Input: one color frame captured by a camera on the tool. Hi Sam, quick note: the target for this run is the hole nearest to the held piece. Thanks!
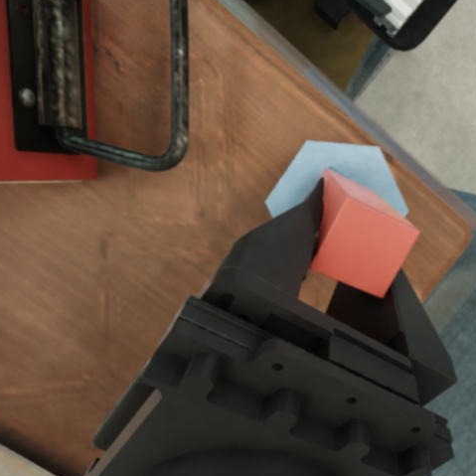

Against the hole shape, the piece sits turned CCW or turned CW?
CCW
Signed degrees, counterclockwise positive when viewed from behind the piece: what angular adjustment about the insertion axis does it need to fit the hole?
-8
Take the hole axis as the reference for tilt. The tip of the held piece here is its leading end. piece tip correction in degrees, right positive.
3
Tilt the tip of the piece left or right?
Right
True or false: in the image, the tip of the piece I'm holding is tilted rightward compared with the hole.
False
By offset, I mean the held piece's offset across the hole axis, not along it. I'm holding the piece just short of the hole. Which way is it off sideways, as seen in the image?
Left.
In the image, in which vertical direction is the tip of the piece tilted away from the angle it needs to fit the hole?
Up
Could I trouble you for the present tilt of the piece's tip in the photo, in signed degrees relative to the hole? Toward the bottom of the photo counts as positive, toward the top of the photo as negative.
-11°
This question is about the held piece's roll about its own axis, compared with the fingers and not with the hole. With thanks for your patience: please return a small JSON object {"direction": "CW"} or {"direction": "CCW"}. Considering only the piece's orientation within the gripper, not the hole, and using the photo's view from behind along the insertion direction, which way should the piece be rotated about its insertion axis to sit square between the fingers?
{"direction": "CW"}
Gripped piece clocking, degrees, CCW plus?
+8°
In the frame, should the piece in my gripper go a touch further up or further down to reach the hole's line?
down
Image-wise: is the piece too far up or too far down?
Too far up
